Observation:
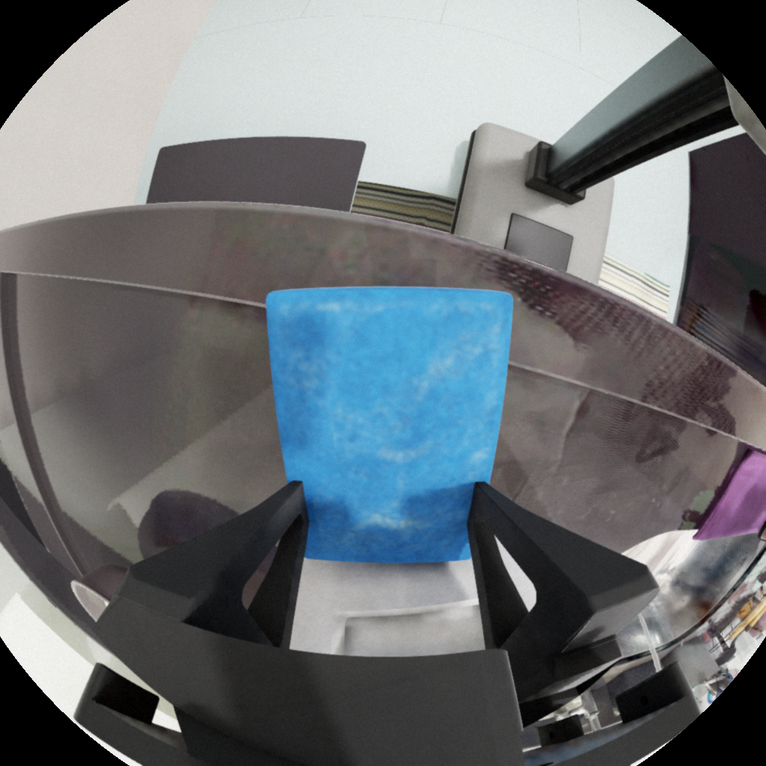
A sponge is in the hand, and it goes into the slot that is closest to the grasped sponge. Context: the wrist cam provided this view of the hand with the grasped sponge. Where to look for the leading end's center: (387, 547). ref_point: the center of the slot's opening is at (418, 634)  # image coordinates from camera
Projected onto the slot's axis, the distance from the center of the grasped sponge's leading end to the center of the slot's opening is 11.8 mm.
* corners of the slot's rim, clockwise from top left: (333, 611), (506, 592), (516, 647), (330, 662)
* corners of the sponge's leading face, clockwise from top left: (312, 528), (463, 529), (471, 561), (303, 560)
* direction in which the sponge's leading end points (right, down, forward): [0.00, 0.95, 0.32]
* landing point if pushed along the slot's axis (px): (394, 556)
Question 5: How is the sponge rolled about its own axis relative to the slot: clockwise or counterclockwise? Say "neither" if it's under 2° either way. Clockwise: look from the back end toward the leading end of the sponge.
neither
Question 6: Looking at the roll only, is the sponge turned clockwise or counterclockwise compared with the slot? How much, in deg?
counterclockwise, 1°
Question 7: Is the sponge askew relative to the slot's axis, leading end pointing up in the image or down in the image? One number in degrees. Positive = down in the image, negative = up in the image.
19
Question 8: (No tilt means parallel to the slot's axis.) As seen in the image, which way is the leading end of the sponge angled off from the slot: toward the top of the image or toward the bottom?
bottom
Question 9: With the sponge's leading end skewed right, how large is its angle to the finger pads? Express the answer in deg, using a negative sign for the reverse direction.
0
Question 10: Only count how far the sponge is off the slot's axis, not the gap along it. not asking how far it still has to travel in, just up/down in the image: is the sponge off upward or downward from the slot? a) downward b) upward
b
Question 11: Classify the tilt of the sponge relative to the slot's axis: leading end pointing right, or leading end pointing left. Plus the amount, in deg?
left, 15°
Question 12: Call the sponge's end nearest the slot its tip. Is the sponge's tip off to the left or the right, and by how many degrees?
The left, 15°
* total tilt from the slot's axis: 25°
